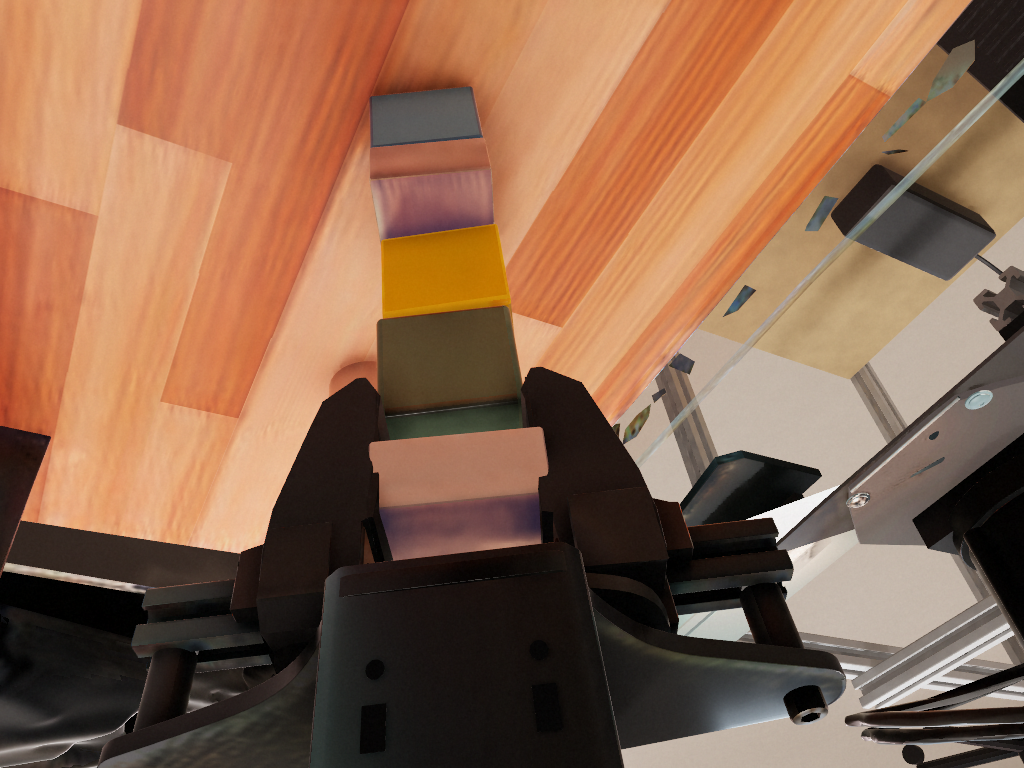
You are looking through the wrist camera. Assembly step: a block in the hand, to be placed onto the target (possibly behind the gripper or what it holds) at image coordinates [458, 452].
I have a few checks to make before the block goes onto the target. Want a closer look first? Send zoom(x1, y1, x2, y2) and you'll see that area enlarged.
zoom(260, 200, 650, 590)
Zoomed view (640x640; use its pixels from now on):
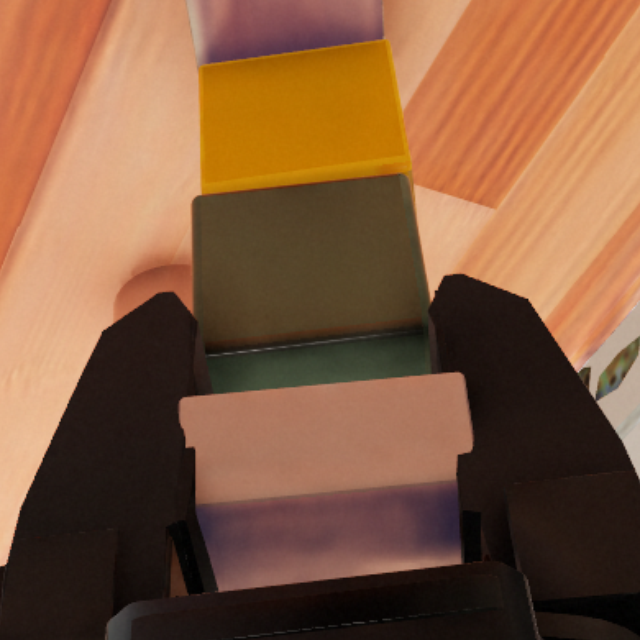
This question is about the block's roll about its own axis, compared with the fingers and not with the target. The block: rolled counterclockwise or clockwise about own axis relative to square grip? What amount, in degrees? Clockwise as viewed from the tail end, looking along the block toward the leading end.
clockwise, 1°
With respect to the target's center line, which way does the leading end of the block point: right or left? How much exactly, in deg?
right, 1°
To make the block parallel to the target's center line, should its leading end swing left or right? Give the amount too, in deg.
left, 1°
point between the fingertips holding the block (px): (322, 351)
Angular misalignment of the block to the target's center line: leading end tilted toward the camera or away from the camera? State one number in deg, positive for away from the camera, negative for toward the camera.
+1
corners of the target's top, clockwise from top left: (190, 353), (438, 324), (442, 468), (223, 495)
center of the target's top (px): (325, 414)
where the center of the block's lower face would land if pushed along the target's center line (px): (317, 341)
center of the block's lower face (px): (330, 465)
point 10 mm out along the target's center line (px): (331, 477)
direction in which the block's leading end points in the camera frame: [-0.10, -0.71, 0.69]
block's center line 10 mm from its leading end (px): (335, 539)
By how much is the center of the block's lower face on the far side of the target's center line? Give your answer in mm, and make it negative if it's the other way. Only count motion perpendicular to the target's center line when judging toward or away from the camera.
-14
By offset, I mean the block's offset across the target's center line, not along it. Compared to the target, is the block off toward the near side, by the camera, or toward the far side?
Toward the near side, 14 mm.
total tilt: 1°
